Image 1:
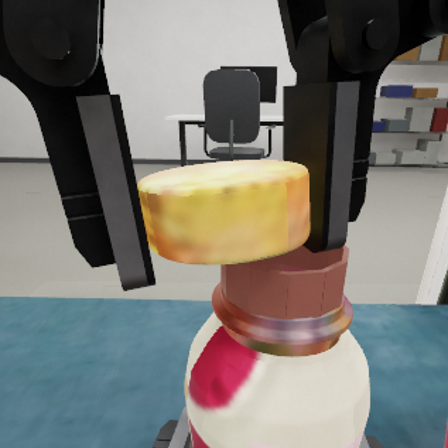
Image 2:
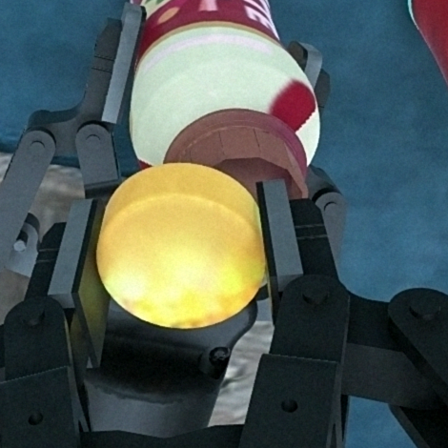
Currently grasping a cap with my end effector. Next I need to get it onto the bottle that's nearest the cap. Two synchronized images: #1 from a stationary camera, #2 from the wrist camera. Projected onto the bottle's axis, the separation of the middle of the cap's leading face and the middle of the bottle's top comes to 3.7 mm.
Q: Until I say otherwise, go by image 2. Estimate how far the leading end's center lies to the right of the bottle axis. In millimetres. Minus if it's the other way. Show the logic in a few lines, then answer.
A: Leading end at (183, 225), bottle at (241, 210)
Gap along the axis ≈ 3.7 mm
Pushed straight on, it lands at (182, 216)
Its miss has a component of 59.2 px to the left
Scale that way ≈ 4.04 px/mm
Offset = 59.2 / 4.04 = 14.7 mm
Final answer: -14.7
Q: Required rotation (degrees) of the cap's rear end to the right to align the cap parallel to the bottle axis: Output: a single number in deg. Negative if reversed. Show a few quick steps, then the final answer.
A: Leading end at (183, 225)
10 mm back along its center line: (182, 250)
If it were straight, that would be at (185, 250)
The difference has a component of 3.1 px to the left
At about 4.28 px/mm, that's 3.1 / 4.28 = 0.7 mm
Its rear end leans asin(0.7 / 10) = 4° that way, so its leading end points to the right
Final answer: 4
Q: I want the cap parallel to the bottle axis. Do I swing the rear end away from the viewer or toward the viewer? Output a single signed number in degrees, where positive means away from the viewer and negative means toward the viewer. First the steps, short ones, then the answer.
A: If it were straight, the cap would be seen about 36° from end-on
It's seen about 35° from end-on
Its rear end leans 36 - 35 = 1° toward the viewer, so its leading end points away from the viewer
Final answer: 1
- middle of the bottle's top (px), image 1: (284, 245)
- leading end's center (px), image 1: (230, 237)
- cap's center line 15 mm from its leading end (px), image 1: (224, 176)
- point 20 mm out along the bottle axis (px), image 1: (289, 167)
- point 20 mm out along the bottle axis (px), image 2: (252, 261)
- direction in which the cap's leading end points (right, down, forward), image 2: [0.09, -0.52, 0.85]
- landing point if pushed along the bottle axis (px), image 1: (230, 251)
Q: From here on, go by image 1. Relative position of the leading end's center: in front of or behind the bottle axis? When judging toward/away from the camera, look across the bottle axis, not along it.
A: in front
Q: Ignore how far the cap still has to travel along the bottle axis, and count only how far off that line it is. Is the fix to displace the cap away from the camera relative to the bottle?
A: Yes
